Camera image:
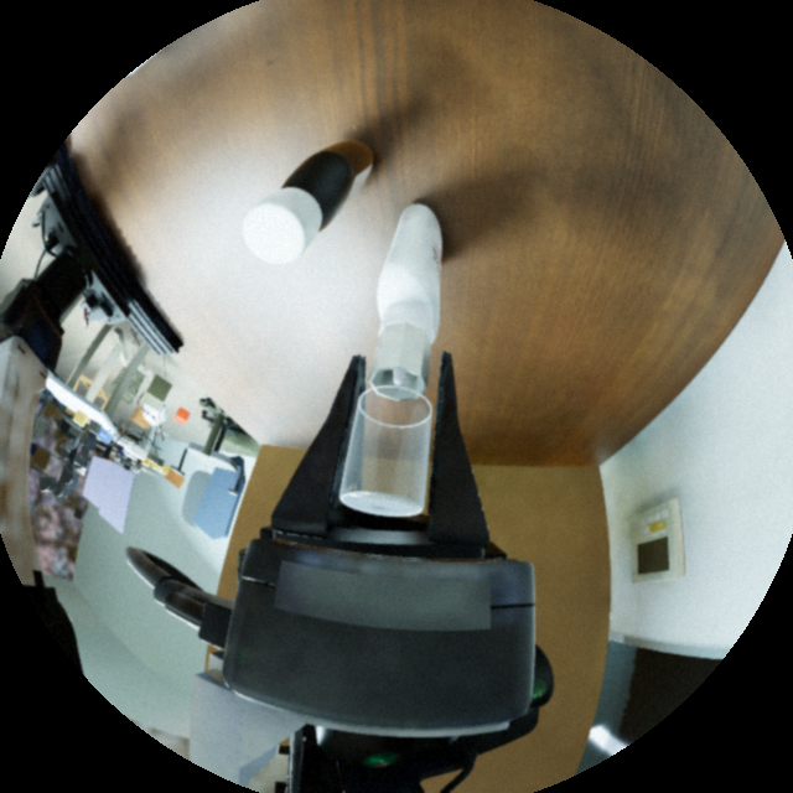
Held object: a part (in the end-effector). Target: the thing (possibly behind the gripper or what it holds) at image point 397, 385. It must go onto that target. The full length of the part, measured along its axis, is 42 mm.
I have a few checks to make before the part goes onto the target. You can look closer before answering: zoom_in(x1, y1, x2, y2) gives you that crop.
zoom_in(250, 340, 500, 590)
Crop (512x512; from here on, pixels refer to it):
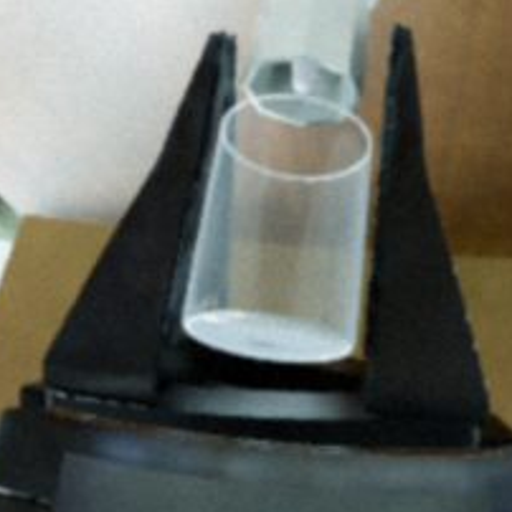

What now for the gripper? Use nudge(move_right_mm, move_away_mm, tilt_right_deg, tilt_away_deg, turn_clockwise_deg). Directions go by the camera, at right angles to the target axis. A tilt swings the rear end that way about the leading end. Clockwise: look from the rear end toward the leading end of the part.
nudge(-0.5, -2.3, -1, 3, 0)
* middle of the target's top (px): (301, 93)
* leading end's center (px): (296, 140)
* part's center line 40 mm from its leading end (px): (268, 333)
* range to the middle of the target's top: 12.3 cm
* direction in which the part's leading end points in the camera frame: [0.12, -0.81, 0.57]

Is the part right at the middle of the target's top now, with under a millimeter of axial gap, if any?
no
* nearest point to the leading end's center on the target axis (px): (294, 134)
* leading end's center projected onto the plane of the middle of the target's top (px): (302, 99)
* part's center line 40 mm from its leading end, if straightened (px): (265, 335)
